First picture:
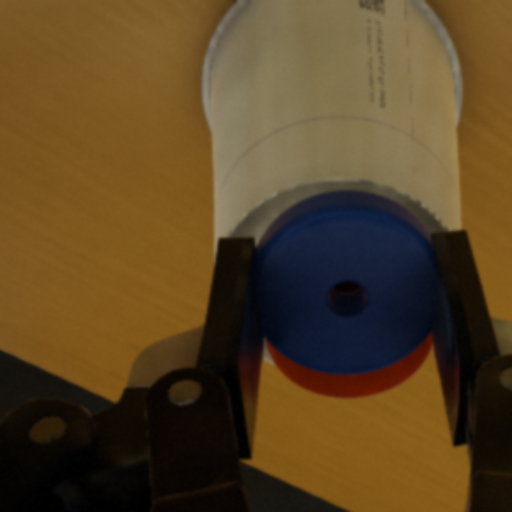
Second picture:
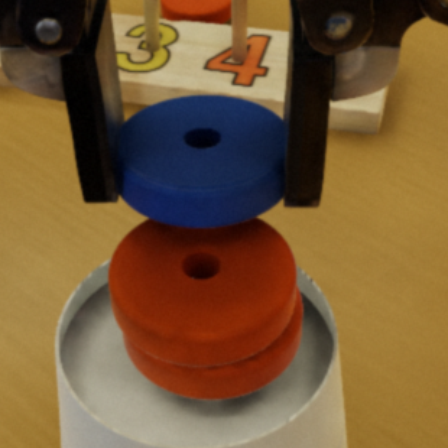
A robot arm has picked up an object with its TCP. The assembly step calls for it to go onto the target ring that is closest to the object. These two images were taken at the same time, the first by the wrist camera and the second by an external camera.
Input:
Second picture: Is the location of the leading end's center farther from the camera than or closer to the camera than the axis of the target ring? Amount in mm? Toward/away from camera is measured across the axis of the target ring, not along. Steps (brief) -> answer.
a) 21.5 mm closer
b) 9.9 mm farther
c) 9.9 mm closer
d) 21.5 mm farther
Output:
The second picture: leading end at (203, 177), target ring at (201, 264)
The first picture: leading end at (346, 273), target ring at (350, 341)
Let g be the gap along the axis, d the offset away from the second picture's camera, and s the offset to the right in the second picture
s ≈ 1.2 mm
In the second picture it looks 18.2 mm out along the axis: 0.7 g + 0.71 d = 18.2
In the first picture it looks -13.5 mm out along the axis: 0.65 g - 0.75 d - 0.05 s = -13.5
Solving: g = 4.2 mm, d = 21.5 mm
So: d

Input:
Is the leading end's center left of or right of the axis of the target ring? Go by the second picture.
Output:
right

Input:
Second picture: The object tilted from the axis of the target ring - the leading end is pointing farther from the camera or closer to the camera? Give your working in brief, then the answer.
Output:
If it were straight, the object would be seen about 50° from end-on
It's seen about 56° from end-on
Its back end leans 56 - 50 = 6° farther from the camera, so its leading end points closer to the camera
So: closer

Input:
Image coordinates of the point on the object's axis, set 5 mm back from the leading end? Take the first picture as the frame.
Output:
(346, 286)

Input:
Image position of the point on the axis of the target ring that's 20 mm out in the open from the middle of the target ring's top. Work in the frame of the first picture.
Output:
(353, 406)

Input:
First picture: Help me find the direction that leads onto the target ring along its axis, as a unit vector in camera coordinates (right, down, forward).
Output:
[-0.03, -0.61, 0.79]

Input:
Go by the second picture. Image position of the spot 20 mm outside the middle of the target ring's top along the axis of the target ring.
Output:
(197, 187)

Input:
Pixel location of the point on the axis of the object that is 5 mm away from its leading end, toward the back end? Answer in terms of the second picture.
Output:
(202, 157)

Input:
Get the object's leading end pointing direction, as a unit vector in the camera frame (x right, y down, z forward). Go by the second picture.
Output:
[0.06, 0.78, 0.63]

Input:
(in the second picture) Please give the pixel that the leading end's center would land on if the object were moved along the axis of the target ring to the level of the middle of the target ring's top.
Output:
(204, 192)

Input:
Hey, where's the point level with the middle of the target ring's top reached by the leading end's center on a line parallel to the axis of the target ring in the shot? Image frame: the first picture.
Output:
(345, 261)
